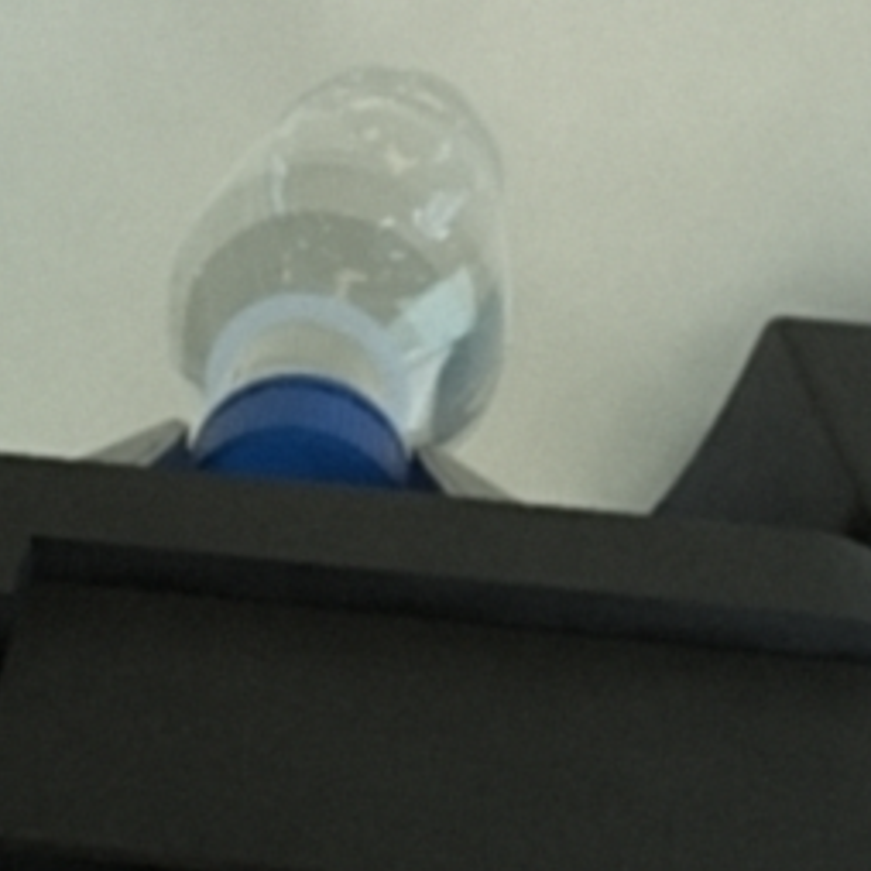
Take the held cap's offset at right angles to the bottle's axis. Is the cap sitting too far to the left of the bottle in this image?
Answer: No
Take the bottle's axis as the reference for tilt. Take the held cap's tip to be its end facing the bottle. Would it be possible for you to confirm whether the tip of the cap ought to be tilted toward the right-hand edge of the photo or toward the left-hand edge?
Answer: It ought to be tilted toward the right-hand edge.
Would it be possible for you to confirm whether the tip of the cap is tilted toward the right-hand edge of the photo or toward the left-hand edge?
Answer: It is tilted toward the left-hand edge.
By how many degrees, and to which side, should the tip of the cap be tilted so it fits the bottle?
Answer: 5° to the right
